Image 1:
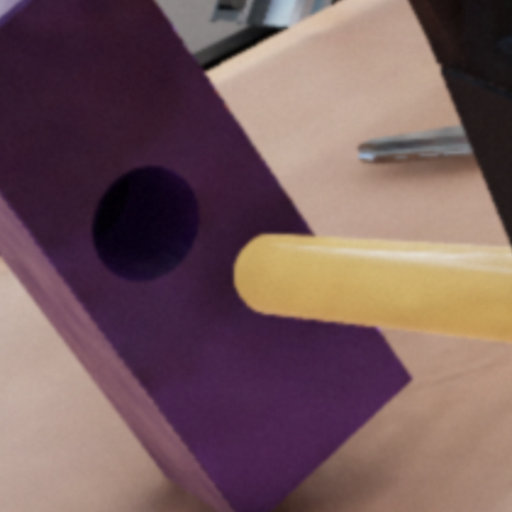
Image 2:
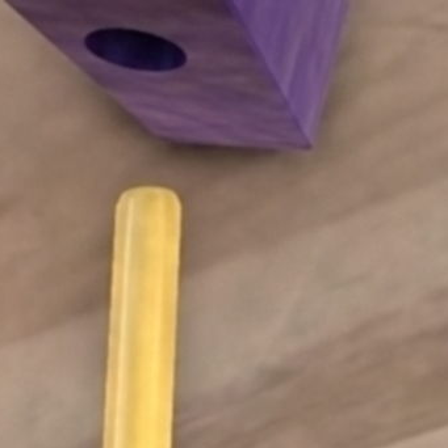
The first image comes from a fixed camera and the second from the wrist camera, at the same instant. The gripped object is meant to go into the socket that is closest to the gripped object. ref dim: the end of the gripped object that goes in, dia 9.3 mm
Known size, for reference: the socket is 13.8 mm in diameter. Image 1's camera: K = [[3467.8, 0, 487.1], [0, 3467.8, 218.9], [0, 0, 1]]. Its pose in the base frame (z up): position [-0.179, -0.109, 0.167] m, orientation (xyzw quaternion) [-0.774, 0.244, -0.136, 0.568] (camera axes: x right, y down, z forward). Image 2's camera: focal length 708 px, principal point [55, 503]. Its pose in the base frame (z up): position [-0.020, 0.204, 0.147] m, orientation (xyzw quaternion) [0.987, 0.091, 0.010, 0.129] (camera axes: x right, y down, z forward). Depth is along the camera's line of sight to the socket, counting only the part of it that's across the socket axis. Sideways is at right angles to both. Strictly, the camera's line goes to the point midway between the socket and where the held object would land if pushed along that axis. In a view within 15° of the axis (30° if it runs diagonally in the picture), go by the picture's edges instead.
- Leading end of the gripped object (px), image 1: [261, 273]
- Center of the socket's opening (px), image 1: [146, 223]
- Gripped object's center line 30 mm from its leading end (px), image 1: [424, 287]
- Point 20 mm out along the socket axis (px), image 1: [227, 266]
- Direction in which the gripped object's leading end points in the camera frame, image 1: [-0.63, -0.04, 0.78]
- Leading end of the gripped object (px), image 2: [148, 196]
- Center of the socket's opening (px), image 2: [135, 51]
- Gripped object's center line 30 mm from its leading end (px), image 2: [138, 408]
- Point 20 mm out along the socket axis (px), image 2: [104, 211]
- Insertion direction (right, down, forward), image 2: [0.18, -0.95, -0.25]
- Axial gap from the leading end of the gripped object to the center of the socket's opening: 16.5 mm
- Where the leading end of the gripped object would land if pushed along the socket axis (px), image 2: [175, 68]
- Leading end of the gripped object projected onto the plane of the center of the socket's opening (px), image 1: [193, 238]
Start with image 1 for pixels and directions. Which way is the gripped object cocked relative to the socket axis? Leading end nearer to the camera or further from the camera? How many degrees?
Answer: Nearer, 1°
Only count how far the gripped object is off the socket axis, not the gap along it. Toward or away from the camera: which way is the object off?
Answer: Away from the camera
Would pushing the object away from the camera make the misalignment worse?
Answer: Yes
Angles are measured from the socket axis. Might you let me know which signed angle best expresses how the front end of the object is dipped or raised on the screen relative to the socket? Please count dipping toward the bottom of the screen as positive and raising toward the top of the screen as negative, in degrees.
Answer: +13°
